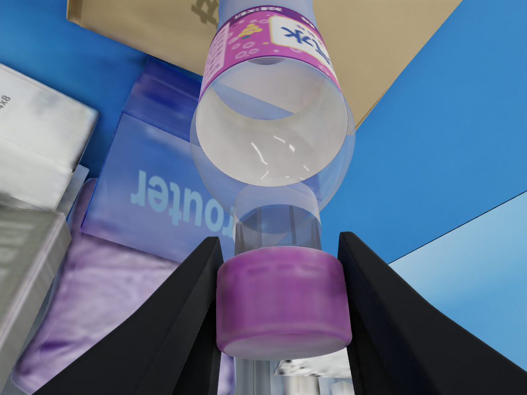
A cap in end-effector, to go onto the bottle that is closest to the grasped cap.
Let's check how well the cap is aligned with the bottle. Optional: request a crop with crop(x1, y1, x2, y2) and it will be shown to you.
crop(110, 125, 380, 395)
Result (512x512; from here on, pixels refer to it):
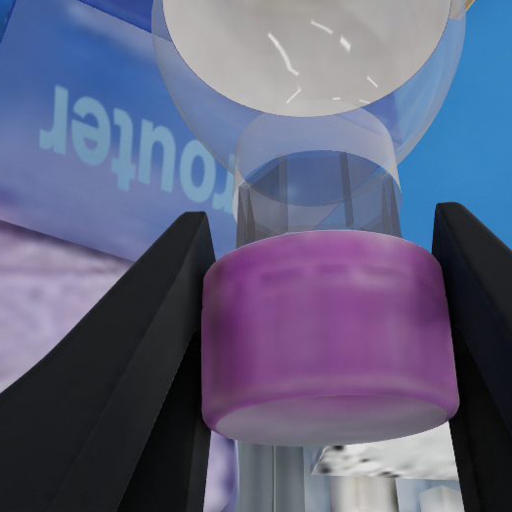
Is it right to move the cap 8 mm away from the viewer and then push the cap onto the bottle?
Not yet. Tilt the cap's back end 9.6 deg toward the viewer, pivoting on its leading end. Then make that move, and slide it straight on.
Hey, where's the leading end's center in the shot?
[321, 282]
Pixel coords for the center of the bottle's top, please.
[320, 273]
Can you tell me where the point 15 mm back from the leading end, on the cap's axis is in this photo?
[329, 405]
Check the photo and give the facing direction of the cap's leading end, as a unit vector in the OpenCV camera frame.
[-0.04, -0.82, 0.57]
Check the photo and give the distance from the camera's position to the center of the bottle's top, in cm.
9.8 cm
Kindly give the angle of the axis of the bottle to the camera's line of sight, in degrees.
57.3 deg
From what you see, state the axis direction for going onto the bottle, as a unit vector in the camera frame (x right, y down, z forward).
[-0.02, -0.72, 0.70]
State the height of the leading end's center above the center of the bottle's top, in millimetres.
6 mm
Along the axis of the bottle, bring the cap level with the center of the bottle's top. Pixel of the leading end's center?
[319, 242]
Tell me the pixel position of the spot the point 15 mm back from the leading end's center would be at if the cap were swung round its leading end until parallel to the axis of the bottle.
[328, 398]
